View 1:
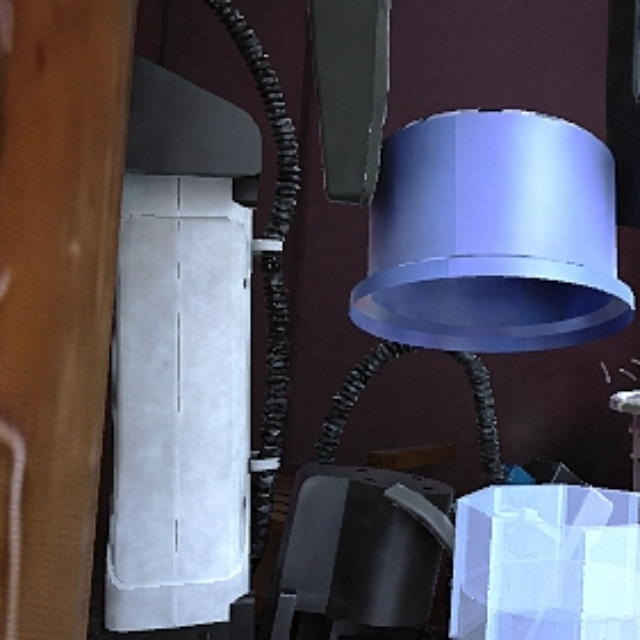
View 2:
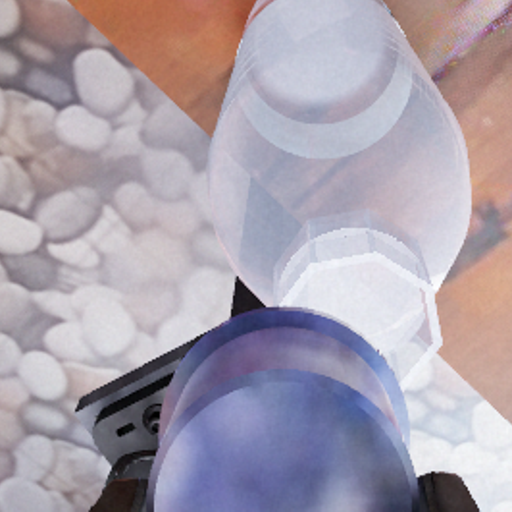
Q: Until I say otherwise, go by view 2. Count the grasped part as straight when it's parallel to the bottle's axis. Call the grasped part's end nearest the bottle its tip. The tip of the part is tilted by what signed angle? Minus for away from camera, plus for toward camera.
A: -14.9°

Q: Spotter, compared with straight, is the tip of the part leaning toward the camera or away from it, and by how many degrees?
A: Away from the camera, 14.9°

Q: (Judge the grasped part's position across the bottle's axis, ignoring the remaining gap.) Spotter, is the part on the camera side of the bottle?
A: No

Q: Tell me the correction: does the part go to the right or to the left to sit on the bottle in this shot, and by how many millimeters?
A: To the right, 12 millimeters
